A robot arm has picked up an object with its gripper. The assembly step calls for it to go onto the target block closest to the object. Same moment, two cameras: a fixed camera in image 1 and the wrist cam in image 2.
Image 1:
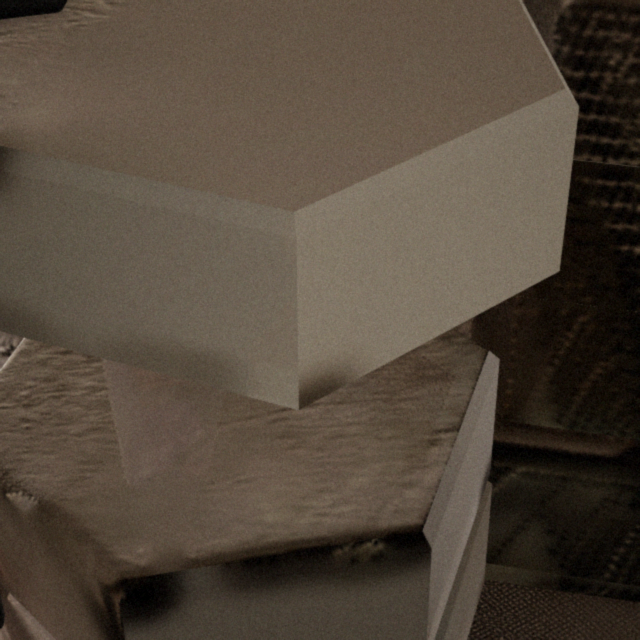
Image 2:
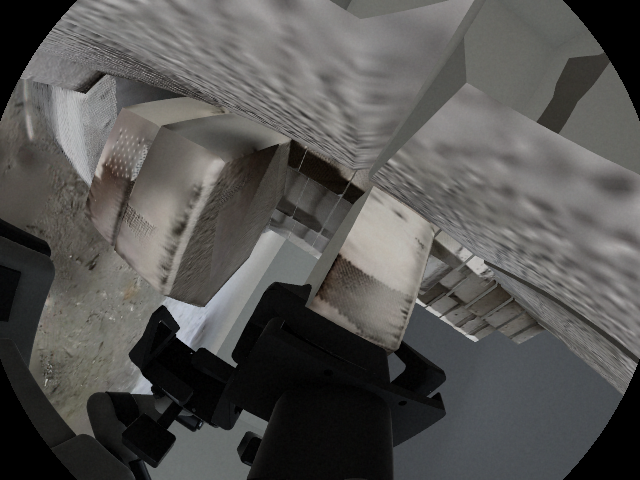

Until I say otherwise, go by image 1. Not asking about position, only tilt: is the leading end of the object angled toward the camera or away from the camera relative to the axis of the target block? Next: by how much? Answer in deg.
Away, 1°

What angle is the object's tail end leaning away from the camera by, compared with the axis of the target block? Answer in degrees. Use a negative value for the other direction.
-1

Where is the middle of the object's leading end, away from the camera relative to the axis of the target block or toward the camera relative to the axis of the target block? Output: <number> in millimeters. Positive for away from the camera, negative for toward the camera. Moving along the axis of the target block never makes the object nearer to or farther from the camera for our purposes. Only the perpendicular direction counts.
-7.1

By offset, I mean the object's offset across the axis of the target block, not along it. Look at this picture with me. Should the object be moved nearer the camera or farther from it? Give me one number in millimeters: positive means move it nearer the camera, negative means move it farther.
-7.1 mm

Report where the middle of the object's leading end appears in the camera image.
(255, 206)

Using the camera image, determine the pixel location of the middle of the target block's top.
(230, 387)

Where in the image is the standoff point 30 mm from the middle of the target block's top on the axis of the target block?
(227, 329)

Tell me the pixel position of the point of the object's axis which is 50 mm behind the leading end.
(251, 87)

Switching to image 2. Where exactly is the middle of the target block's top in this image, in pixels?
(240, 228)

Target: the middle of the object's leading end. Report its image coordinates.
(315, 272)

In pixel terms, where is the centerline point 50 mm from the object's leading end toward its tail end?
(353, 294)

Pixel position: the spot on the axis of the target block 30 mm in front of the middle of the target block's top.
(263, 243)

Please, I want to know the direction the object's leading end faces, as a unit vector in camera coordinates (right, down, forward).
[-0.86, -0.52, 0.00]

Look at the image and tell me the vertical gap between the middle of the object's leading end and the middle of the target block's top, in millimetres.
92.3 mm

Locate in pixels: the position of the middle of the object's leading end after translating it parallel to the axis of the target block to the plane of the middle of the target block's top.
(245, 229)

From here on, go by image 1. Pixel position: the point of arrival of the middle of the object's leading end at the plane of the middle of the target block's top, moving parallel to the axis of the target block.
(262, 397)
